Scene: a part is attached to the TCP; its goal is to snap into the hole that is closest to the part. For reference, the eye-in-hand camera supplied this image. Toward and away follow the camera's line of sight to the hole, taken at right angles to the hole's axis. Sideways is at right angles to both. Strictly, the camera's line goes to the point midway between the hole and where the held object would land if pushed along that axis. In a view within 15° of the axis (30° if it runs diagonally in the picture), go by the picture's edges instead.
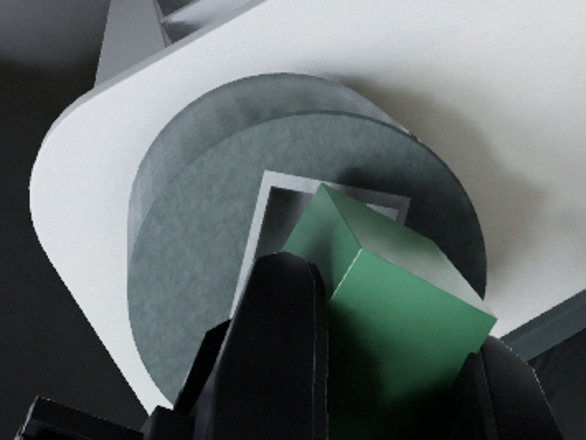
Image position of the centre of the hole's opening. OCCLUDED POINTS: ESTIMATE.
(312, 289)
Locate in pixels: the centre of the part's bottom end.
(327, 295)
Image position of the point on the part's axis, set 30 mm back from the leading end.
(359, 367)
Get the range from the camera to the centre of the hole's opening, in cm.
20.0 cm
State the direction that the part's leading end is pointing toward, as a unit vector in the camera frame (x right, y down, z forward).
[-0.12, -0.20, 0.97]
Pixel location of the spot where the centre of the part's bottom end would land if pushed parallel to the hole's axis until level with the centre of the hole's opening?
(317, 276)
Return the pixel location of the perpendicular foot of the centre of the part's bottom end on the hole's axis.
(322, 309)
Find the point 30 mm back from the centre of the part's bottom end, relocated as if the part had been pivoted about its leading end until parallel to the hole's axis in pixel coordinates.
(364, 366)
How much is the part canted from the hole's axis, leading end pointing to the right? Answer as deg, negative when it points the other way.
2
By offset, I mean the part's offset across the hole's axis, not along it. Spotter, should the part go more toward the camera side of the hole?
No
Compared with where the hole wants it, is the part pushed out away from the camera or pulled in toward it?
Pulled in
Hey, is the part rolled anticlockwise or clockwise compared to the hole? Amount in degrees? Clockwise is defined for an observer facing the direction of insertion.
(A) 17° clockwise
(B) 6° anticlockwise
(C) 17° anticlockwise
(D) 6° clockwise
A
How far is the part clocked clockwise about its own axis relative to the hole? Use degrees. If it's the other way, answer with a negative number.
17
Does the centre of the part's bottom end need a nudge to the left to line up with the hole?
yes
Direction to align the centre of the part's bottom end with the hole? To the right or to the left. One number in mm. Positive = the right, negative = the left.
-2.2
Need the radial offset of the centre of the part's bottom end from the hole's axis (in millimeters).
3.1 mm
